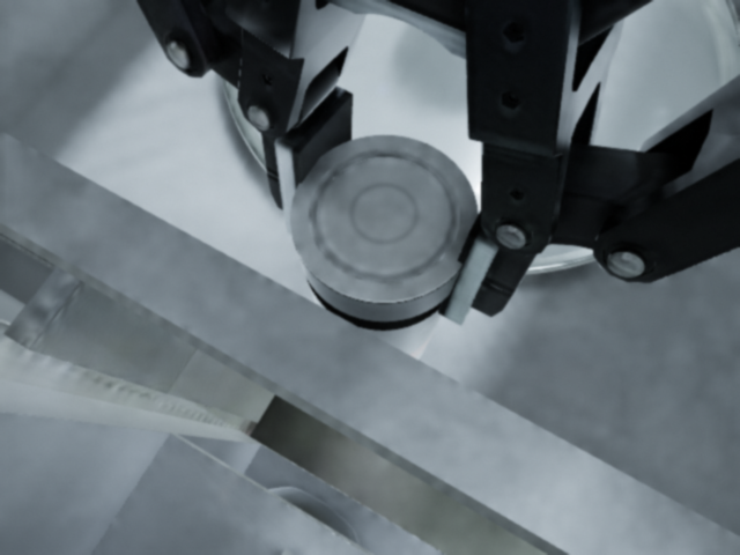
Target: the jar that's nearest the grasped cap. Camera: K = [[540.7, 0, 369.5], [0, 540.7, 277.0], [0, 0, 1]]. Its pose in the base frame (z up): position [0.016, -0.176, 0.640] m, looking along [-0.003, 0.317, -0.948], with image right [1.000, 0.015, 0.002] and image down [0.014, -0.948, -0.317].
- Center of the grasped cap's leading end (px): (383, 239)
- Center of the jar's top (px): (382, 251)
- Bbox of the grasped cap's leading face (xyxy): [298, 166, 470, 321]
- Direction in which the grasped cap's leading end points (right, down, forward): [0.02, 0.38, 0.92]
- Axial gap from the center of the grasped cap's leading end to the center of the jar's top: 9 mm
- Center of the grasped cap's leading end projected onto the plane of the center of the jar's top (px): (383, 252)
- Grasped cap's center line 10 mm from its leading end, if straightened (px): (385, 221)
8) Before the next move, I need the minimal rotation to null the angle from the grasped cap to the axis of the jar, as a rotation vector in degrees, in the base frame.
[4, 1, 0]
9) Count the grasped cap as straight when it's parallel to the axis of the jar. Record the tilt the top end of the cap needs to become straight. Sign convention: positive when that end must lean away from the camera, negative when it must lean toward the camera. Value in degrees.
-4°
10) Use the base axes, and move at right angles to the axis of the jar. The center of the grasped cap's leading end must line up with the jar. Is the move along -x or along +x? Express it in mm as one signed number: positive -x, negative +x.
0
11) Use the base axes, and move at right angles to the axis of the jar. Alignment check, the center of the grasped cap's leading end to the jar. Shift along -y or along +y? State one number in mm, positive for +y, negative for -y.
0
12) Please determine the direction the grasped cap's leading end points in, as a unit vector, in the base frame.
[0.02, -0.07, -1.00]
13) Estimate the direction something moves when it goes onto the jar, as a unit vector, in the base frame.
[0.00, 0.00, -1.00]
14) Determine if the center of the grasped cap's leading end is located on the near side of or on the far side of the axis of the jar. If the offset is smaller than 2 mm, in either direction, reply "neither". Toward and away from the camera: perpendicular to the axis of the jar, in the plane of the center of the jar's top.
neither
